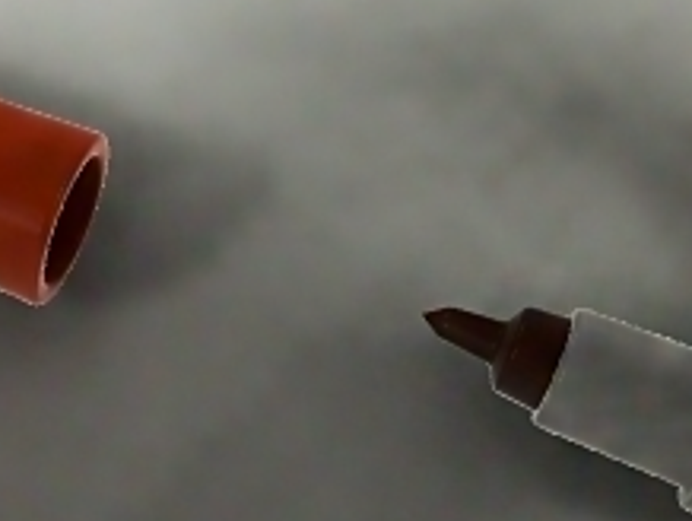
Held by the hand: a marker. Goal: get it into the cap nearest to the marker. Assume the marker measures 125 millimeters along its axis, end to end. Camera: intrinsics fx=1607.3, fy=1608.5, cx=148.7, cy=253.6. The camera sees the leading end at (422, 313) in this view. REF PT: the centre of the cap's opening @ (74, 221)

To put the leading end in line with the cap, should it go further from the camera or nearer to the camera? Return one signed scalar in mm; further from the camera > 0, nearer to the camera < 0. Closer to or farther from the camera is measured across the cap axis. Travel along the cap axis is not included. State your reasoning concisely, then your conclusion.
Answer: Leading end at (422, 313), cap at (74, 221)
Gap along the axis ≈ 31.4 mm
Pushed straight in, it lands at (94, 188)
Its miss has a component of 6.6 px further from the camera
Scale that way ≈ 2.29 px/mm
Offset = 6.6 / 2.29 = 2.9 mm
=> -2.9

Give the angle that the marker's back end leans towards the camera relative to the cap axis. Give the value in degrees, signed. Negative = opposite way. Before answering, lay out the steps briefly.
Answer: If it were straight, the marker would be seen about 91° from end-on
It's seen about 90° from end-on
Its back end leans 91 - 90 = 1° nearer to the camera, so its leading end points further from the camera
=> 1
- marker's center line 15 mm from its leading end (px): (586, 377)
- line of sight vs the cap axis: 78 deg
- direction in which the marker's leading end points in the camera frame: [-0.92, -0.36, 0.16]
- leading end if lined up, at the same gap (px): (408, 350)
